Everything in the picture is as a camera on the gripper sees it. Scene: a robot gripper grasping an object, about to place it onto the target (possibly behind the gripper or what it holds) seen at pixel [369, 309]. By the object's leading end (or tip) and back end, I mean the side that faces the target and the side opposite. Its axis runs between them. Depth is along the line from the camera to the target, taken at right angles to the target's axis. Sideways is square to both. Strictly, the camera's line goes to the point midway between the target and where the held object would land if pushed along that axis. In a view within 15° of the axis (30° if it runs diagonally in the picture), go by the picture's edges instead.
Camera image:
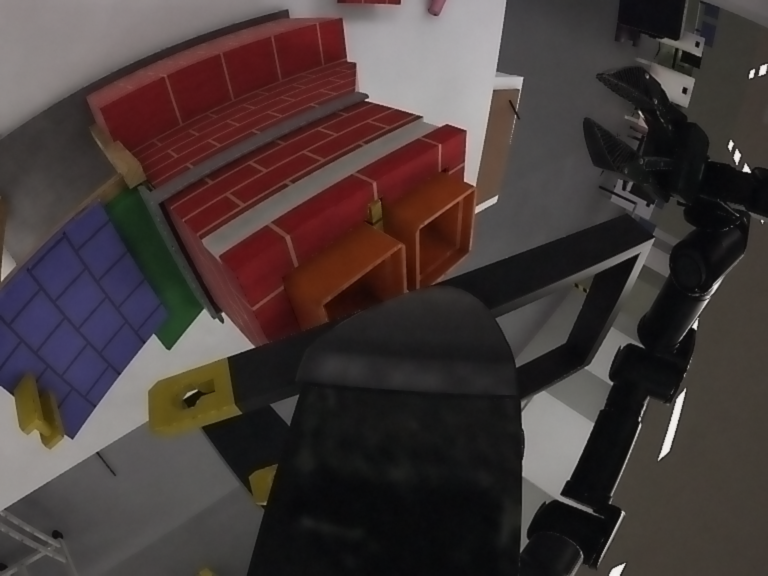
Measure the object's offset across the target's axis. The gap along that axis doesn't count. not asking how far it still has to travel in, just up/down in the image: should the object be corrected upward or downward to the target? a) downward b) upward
b
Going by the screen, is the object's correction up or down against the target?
The correction is up on the screen.
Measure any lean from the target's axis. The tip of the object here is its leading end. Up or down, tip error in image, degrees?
Up 21°
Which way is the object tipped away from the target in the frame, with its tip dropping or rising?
rising
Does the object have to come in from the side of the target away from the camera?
No
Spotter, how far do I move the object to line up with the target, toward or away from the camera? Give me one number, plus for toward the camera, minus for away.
-4.2 mm
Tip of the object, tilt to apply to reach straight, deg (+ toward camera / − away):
12°
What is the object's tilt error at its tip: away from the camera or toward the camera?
The tip is off by 12° away from the camera.
